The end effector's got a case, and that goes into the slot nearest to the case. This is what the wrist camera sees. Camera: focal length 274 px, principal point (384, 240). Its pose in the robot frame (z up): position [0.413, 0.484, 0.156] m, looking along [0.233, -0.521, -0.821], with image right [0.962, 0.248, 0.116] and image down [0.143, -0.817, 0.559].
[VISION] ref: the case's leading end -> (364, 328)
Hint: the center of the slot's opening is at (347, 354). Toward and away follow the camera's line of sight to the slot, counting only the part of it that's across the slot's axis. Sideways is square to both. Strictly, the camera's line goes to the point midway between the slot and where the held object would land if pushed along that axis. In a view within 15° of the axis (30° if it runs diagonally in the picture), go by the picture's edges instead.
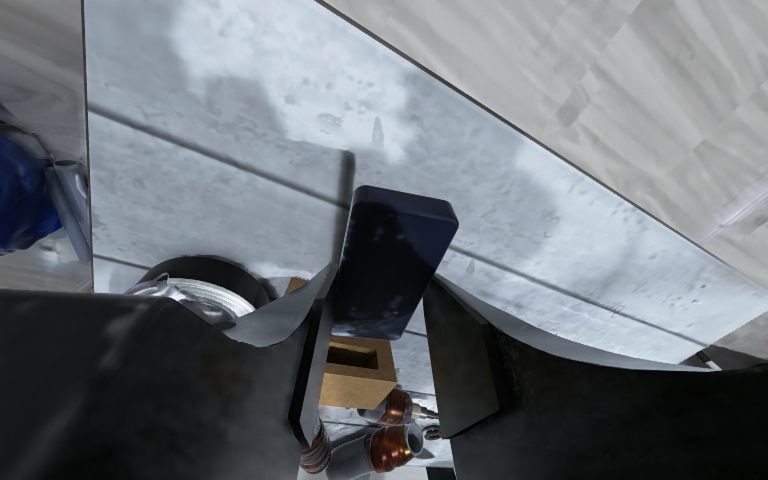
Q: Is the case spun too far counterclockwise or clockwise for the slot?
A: Clockwise
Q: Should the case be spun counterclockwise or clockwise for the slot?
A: Counterclockwise
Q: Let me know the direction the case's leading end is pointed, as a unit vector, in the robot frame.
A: [0.02, -0.99, -0.12]
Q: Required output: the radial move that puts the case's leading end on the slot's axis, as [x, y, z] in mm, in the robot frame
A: [-0.1, 0.0, 0.5]
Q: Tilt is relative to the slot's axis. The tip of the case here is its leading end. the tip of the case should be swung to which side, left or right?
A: left
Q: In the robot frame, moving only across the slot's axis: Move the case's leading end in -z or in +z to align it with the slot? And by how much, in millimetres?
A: 1 mm +z
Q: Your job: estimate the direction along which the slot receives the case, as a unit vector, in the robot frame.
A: [-0.22, -0.98, 0.00]
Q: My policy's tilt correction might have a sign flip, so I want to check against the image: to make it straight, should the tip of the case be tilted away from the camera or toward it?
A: The tip should be tilted toward the camera.
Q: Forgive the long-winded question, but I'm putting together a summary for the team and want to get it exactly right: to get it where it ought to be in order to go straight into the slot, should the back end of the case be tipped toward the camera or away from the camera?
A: Away
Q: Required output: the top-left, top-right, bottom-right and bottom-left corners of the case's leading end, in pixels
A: (331, 315), (395, 321), (397, 342), (329, 336)
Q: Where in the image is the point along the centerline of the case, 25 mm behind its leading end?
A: (373, 301)
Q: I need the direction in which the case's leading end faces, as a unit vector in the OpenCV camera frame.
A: [-0.24, 0.75, 0.62]
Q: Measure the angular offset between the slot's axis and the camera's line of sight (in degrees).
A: 40
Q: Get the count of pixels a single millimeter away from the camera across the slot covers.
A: 1.4
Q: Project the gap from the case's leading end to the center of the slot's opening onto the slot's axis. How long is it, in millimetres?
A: 25 mm
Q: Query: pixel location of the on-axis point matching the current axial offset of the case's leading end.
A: (364, 329)
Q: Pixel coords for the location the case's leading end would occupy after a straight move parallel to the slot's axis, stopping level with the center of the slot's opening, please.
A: (347, 353)
